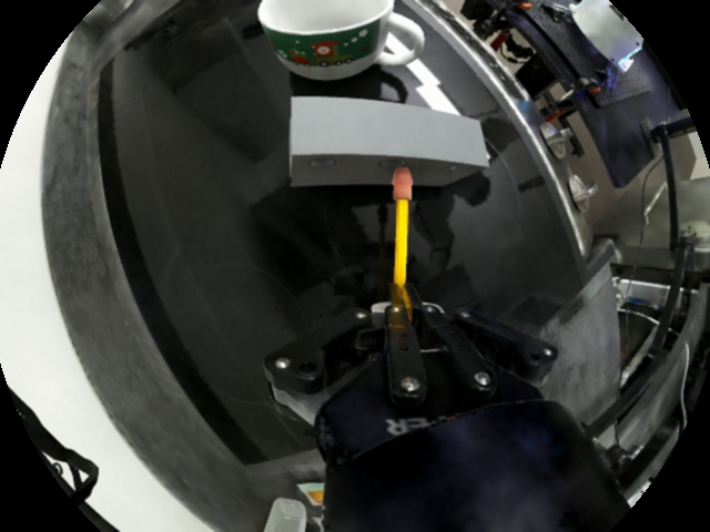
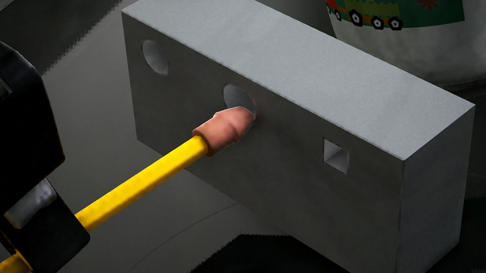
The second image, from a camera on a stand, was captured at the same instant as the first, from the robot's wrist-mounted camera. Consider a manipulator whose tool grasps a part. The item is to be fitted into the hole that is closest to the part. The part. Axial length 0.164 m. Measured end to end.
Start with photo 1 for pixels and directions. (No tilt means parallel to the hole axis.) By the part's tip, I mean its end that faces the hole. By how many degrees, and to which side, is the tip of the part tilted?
6.7° to the right
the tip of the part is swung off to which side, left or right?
right
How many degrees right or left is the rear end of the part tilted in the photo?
6.7° left.
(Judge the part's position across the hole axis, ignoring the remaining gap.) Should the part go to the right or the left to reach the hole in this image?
The left
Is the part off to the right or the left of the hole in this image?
The right
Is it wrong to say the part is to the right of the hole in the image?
No
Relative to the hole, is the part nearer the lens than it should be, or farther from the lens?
Farther
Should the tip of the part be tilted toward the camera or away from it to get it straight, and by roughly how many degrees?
Away from the camera, 2.5°
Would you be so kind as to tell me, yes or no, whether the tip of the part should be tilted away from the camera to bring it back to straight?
Yes
